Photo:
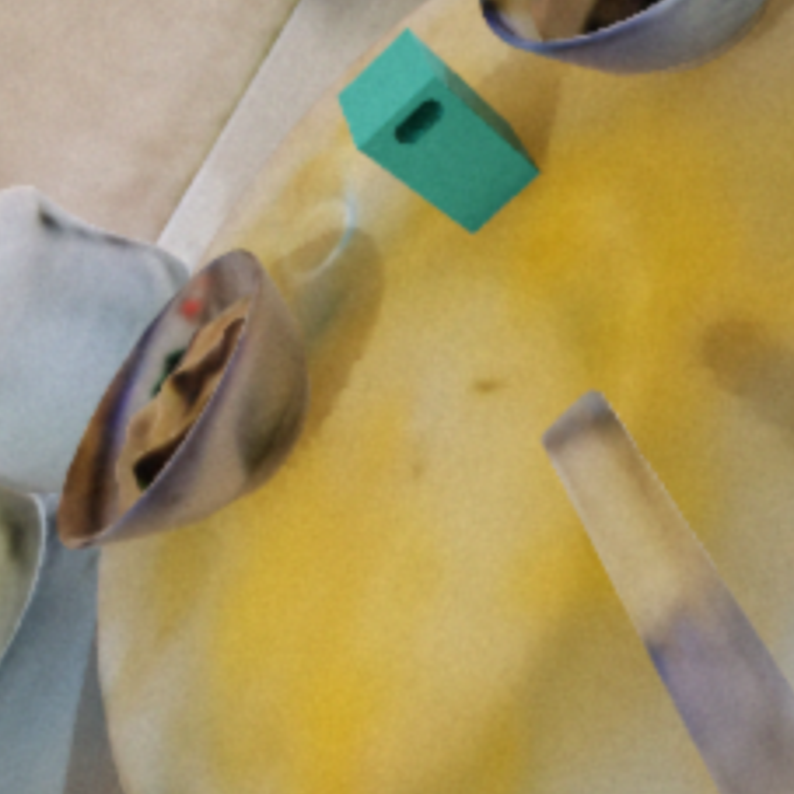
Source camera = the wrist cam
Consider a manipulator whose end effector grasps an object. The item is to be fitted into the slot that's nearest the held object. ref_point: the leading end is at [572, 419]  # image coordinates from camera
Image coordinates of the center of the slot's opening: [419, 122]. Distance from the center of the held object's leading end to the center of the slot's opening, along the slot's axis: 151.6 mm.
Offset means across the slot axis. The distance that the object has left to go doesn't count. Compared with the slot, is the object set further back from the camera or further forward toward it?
Further forward

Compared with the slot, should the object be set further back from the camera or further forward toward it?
Further back

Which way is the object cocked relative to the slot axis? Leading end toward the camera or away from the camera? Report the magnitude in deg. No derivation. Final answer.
away, 9°

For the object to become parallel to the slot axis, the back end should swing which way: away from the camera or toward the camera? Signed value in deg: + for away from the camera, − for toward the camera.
9

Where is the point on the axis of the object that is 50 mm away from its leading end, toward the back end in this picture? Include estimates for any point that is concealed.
[670, 590]

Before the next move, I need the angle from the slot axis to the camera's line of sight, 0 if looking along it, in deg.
30°

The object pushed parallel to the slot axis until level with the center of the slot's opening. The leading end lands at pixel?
[415, 105]
